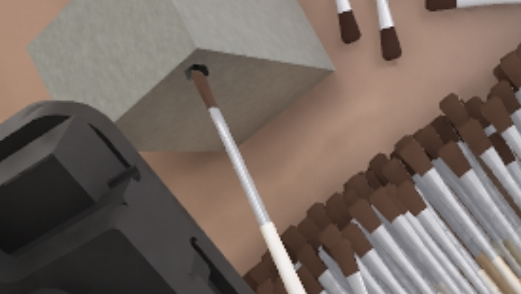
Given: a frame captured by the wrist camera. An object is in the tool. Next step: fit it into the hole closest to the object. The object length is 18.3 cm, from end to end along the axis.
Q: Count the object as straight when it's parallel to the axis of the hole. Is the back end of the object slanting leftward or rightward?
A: It slants leftward.
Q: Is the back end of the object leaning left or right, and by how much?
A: Left, 3°
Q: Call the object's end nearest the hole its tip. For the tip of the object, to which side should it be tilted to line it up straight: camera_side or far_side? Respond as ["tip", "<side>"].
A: ["tip", "far_side"]
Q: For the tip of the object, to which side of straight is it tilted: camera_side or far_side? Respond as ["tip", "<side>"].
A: ["tip", "camera_side"]
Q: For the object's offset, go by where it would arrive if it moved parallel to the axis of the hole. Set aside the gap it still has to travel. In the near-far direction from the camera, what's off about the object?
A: It's too near the camera.
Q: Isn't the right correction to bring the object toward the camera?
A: No
